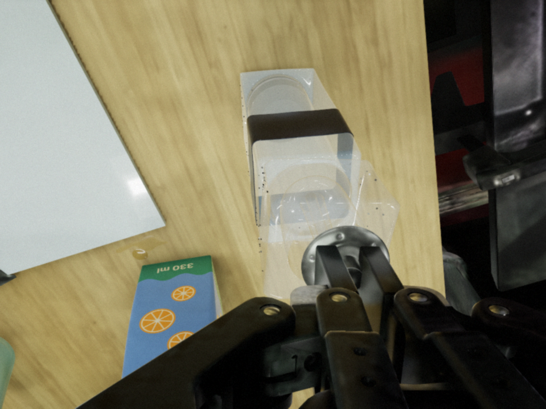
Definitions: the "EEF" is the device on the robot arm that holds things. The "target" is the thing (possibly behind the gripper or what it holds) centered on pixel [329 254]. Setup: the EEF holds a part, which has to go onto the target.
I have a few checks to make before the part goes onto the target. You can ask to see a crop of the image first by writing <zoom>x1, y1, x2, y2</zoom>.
<zoom>220, 110, 510, 400</zoom>
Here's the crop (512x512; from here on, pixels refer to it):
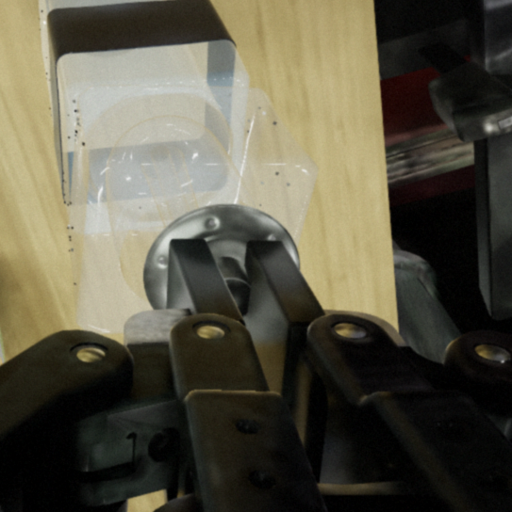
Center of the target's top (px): [193, 254]
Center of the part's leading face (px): [221, 272]
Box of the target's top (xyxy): [76, 161, 323, 337]
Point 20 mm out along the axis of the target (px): [216, 320]
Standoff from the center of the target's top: 7.0 mm
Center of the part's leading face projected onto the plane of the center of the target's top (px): [213, 251]
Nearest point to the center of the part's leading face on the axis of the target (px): [201, 276]
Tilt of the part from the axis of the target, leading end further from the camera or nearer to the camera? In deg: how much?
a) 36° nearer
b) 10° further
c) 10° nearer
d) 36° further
b
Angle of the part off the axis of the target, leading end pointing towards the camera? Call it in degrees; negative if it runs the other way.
-10
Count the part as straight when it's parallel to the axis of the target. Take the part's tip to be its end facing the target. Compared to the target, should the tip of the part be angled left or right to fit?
Left.
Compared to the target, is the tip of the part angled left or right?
Right.
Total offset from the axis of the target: 4.1 mm
